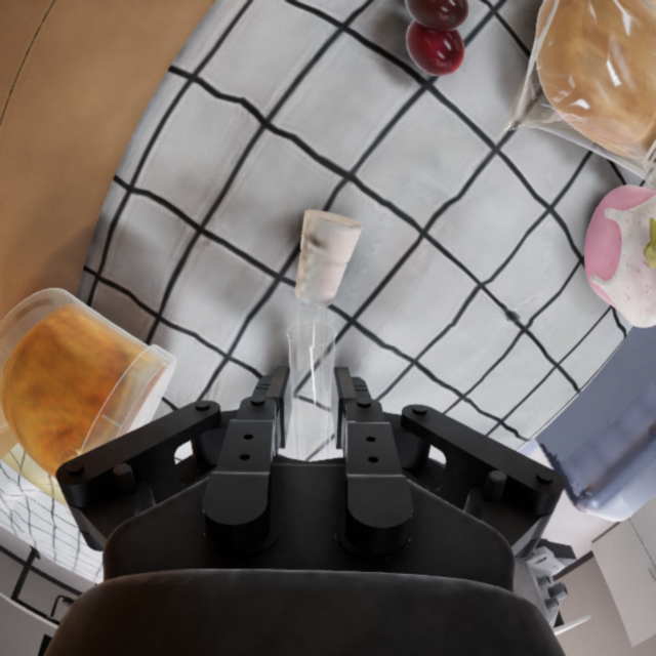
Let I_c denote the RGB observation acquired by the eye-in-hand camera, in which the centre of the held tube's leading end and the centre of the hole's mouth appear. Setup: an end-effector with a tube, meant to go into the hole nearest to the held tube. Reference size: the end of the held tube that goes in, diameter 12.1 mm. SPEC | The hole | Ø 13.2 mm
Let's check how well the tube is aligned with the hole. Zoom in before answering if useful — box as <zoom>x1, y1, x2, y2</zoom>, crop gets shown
<zoom>240, 230, 390, 380</zoom>
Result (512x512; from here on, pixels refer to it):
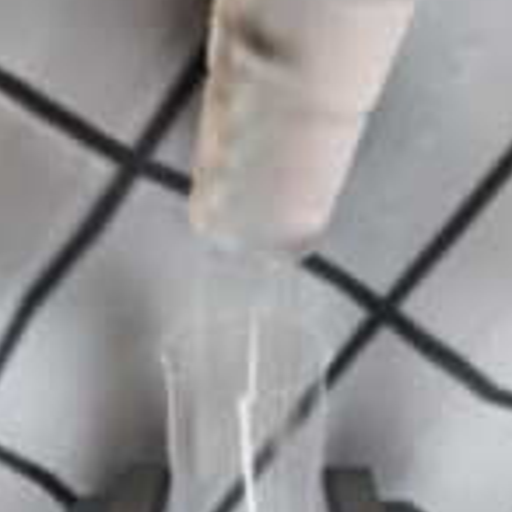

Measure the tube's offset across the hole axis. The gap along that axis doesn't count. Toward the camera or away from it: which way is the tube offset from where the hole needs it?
Away

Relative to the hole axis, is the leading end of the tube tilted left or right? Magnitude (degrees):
Left, 13°
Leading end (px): (247, 253)
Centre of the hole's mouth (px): (252, 232)
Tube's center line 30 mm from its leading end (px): (246, 469)
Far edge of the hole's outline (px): (257, 212)
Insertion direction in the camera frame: [0.24, -0.87, -0.44]
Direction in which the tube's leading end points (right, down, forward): [0.02, -0.89, -0.45]
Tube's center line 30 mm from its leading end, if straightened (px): (195, 463)
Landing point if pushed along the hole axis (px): (254, 224)
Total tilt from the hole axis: 13°
